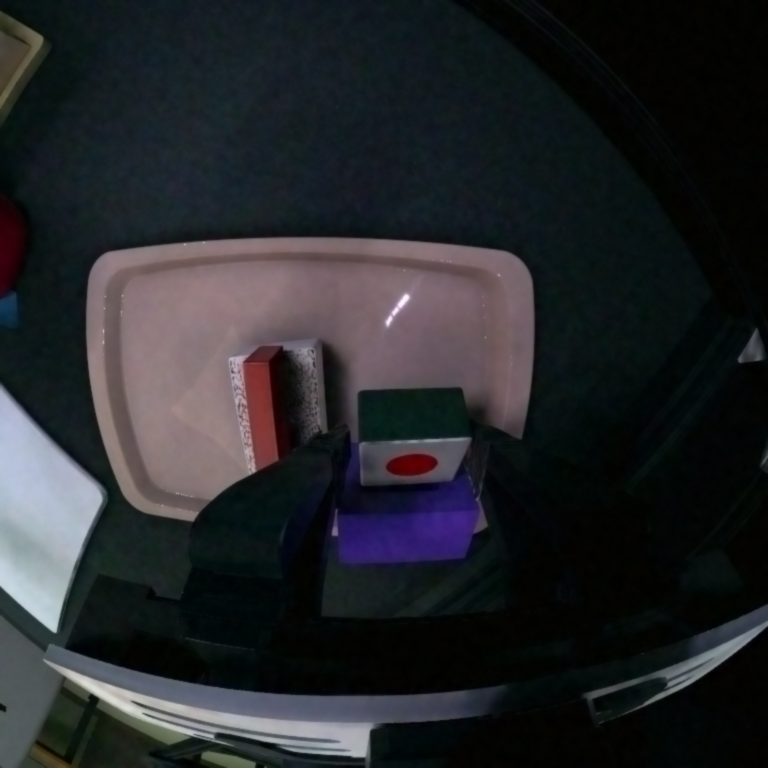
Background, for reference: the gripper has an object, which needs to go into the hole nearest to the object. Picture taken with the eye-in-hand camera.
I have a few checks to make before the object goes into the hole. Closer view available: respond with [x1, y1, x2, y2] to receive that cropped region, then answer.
[340, 360, 520, 540]
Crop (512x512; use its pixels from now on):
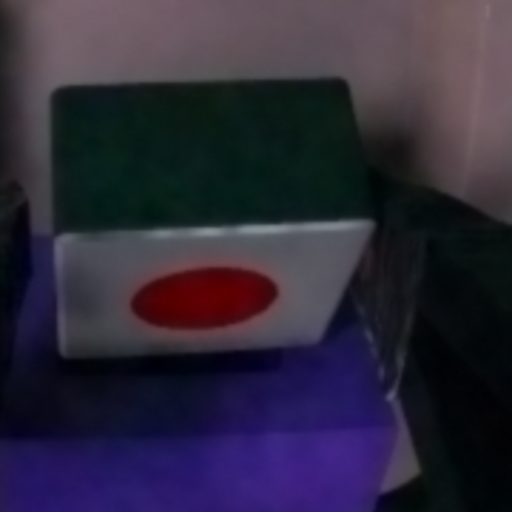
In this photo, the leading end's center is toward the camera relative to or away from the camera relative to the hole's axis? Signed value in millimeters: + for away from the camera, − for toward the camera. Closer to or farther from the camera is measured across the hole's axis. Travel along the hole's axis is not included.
0.3
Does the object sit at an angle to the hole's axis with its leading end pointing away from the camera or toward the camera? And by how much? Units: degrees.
away, 22°
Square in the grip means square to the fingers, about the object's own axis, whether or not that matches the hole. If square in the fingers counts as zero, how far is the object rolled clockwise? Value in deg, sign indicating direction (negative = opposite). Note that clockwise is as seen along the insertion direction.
-3
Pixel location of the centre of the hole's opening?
(185, 321)
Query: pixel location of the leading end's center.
(185, 290)
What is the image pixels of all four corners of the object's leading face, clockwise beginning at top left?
(55, 235), (302, 223), (321, 346), (59, 361)
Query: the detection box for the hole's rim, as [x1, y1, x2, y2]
[53, 271, 327, 376]
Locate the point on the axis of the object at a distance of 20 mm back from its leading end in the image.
(195, 222)
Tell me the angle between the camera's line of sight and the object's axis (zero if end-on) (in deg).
26°
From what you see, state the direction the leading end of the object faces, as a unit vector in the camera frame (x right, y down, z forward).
[-0.01, 0.61, 0.79]
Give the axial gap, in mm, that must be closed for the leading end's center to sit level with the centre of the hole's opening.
5.7 mm
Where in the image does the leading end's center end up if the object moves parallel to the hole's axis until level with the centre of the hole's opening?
(182, 319)
